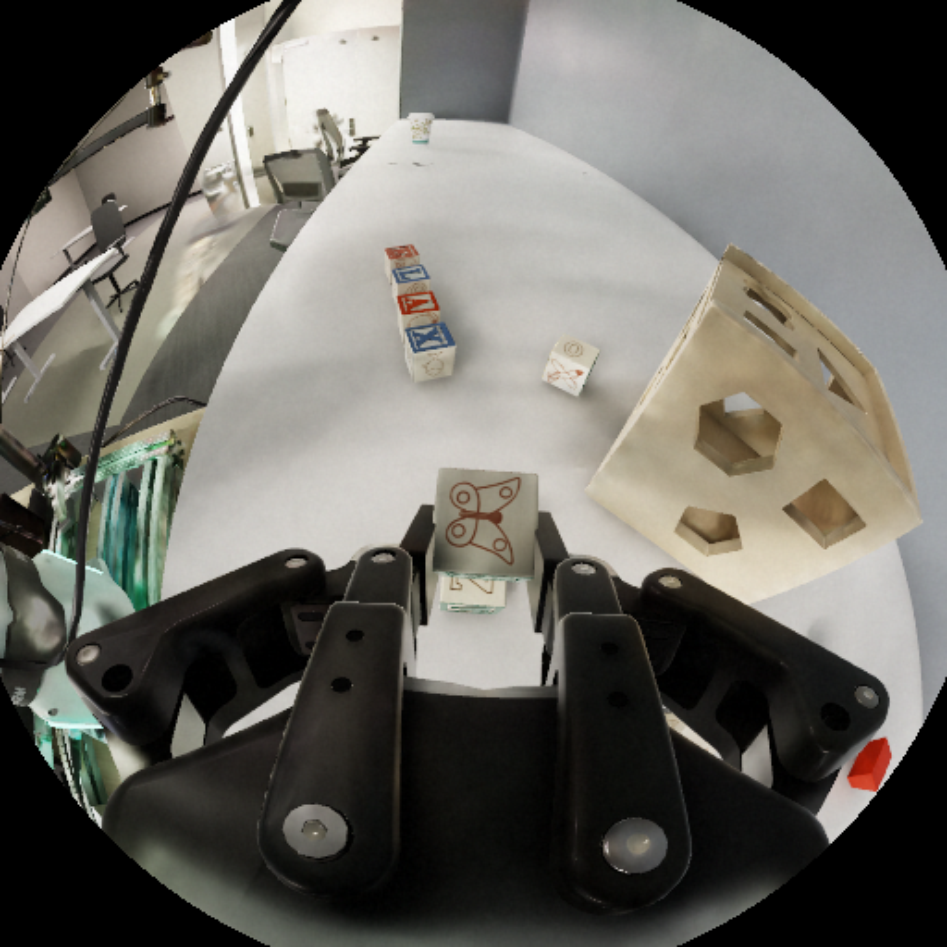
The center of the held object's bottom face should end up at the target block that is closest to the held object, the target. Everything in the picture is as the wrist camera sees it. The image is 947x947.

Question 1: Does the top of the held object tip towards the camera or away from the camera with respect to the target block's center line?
towards
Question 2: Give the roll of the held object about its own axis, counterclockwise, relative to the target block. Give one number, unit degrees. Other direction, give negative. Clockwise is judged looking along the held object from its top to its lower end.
0
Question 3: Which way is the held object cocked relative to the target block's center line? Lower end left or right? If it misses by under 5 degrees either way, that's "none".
none
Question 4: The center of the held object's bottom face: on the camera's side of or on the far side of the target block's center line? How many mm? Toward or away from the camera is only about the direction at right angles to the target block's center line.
far side, 4 mm
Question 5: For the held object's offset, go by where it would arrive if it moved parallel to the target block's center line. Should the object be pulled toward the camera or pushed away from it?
pulled
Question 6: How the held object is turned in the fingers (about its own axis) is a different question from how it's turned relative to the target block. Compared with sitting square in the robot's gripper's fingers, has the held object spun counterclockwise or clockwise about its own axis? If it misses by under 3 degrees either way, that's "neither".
neither
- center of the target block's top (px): (475, 572)
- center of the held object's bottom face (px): (485, 537)
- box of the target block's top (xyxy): [439, 537, 508, 607]
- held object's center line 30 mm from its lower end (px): (486, 520)
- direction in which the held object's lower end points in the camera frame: [0.02, 0.34, 0.94]
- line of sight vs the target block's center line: 14 degrees
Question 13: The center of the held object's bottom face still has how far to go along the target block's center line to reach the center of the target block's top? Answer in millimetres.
Unclear when looking along the axis: probably 26 to 43 mm. A side view would help.
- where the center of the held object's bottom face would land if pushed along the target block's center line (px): (476, 563)
